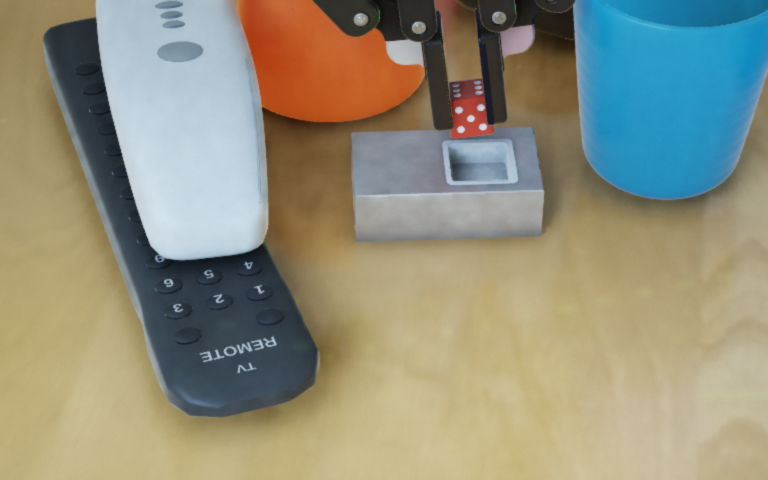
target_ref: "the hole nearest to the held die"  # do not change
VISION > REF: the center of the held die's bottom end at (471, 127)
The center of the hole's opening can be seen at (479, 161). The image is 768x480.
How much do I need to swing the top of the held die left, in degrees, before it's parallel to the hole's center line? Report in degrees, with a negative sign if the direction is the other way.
-7

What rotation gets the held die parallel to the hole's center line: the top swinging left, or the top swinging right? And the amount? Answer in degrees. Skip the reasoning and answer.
right, 7°

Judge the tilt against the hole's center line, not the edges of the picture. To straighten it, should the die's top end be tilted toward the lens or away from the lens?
Toward the lens, 9 degrees.

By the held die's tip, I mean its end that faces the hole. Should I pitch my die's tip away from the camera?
Yes.

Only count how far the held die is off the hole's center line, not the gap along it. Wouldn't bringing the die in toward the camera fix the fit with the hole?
Yes

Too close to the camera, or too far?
Too far.

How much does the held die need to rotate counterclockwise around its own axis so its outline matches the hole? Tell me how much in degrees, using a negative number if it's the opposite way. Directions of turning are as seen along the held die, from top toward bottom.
+1

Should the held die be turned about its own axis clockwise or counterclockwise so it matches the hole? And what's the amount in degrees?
counterclockwise, 1°

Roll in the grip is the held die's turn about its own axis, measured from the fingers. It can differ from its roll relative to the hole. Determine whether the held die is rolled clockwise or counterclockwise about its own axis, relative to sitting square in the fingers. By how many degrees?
counterclockwise, 2°

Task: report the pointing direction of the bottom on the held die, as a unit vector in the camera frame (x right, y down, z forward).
[0.12, 0.84, 0.52]

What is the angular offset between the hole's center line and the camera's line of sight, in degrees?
51°

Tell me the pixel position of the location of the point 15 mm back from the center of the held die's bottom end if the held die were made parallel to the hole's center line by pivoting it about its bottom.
(472, 93)

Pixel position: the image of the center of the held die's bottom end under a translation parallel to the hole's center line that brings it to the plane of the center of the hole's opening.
(470, 149)

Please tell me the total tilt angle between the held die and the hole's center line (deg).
12°
